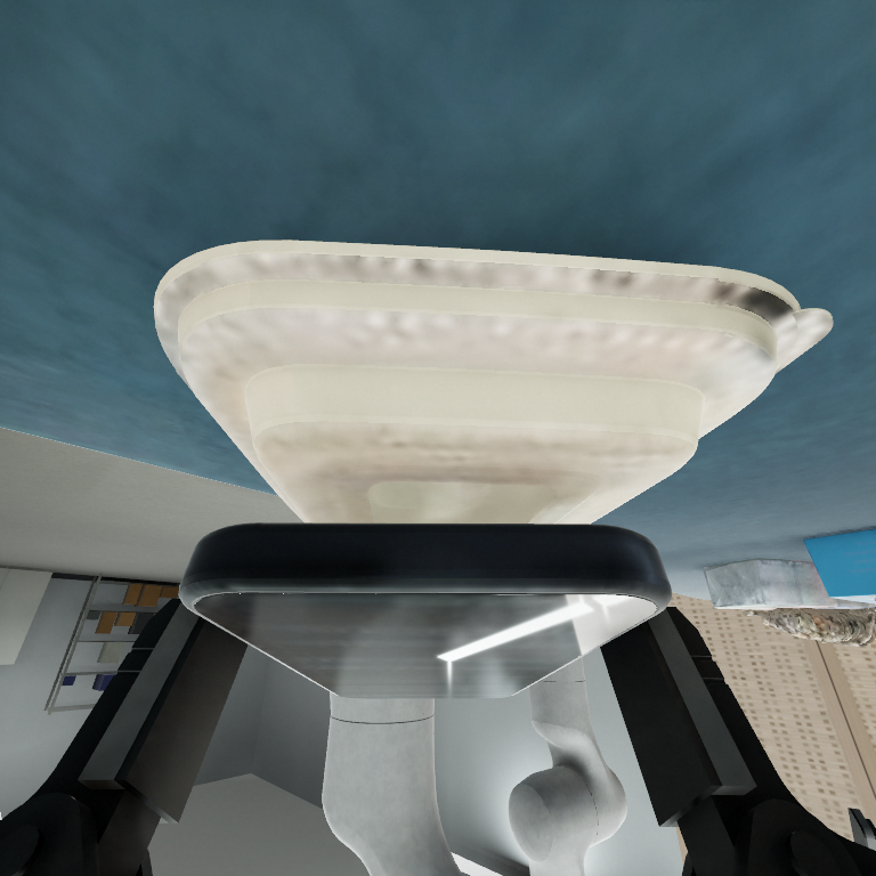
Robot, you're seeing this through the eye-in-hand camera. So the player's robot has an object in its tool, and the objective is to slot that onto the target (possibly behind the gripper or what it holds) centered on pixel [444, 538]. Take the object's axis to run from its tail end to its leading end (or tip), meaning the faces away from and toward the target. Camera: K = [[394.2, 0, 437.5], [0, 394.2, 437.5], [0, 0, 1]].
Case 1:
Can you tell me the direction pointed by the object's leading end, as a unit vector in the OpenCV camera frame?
[0.00, -0.79, 0.62]

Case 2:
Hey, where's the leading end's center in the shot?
[425, 636]

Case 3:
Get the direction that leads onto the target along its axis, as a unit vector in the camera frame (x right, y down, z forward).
[0.01, -0.89, 0.45]

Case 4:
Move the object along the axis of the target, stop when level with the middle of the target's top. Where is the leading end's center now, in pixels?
[427, 540]

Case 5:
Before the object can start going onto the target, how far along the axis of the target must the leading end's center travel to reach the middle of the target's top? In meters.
0.0314 m

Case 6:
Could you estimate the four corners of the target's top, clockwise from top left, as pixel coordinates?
[237, 438], [708, 456], [513, 571], [347, 568]

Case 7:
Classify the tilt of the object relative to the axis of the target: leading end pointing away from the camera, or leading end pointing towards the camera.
Away

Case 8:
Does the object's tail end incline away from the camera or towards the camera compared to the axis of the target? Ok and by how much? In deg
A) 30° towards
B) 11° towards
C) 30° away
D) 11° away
B

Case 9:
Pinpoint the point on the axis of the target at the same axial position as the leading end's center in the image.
[444, 636]

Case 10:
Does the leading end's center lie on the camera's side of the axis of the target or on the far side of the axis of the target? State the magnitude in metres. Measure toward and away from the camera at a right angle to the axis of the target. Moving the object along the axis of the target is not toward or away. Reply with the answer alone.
Far side, 0.0042 m

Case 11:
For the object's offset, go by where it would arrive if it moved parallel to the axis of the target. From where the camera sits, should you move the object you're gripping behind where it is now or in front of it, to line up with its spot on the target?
In front

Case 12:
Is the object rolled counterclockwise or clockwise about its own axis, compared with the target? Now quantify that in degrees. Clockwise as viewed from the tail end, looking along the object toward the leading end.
Counterclockwise, 3°

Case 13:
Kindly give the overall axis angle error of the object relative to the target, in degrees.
11°
